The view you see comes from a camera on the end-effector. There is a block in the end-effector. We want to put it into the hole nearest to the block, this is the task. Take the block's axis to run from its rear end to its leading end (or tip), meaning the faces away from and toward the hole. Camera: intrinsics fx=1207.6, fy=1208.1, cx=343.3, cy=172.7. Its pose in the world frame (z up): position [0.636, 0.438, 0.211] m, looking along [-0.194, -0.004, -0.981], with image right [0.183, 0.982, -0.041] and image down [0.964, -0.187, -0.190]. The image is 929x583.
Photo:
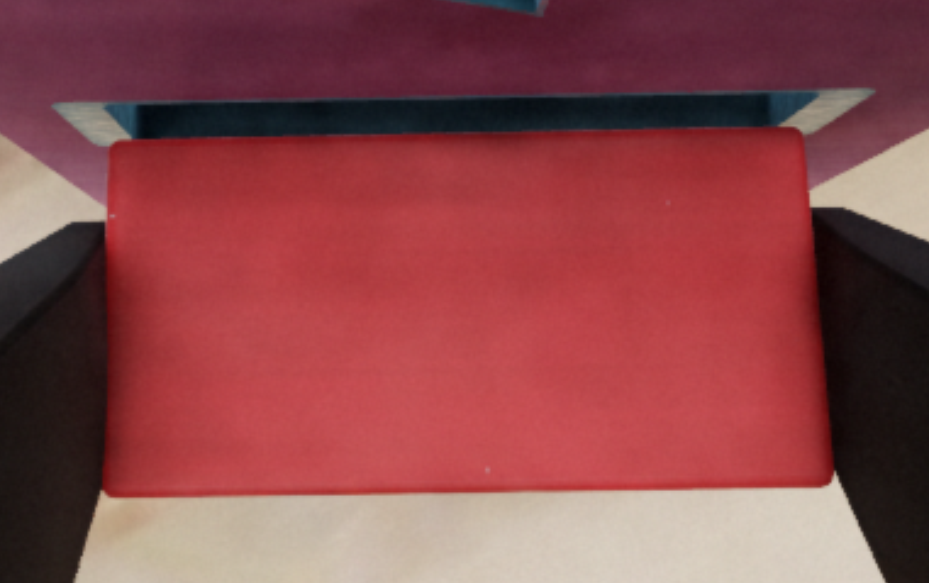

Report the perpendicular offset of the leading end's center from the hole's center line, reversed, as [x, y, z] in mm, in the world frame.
[0.1, 0.4, 1.9]

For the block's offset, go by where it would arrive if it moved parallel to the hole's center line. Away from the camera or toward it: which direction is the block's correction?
Toward the camera.

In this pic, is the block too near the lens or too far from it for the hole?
Too far

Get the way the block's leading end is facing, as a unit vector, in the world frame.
[-0.99, 0.17, 0.01]

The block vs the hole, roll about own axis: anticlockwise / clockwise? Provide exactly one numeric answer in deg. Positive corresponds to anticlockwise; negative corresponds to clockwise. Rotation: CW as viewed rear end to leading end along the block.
-1

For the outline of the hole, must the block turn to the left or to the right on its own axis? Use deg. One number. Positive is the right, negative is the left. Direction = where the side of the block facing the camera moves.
-1

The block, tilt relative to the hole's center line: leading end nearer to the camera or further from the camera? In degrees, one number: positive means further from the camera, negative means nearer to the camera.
0

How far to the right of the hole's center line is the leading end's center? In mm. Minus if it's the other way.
-0.5

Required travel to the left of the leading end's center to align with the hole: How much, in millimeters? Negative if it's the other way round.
-0.5

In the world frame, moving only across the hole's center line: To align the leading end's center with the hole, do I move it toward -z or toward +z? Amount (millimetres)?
+z, 1.9 mm
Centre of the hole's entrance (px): (453, 120)
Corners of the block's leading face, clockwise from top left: (104, 136), (807, 122), (753, 157), (137, 169)
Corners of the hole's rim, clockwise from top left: (99, 104), (824, 92), (767, 133), (137, 143)
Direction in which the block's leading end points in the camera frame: [-0.02, -0.98, 0.19]
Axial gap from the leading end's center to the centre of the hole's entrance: 2.1 mm
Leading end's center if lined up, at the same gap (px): (454, 143)
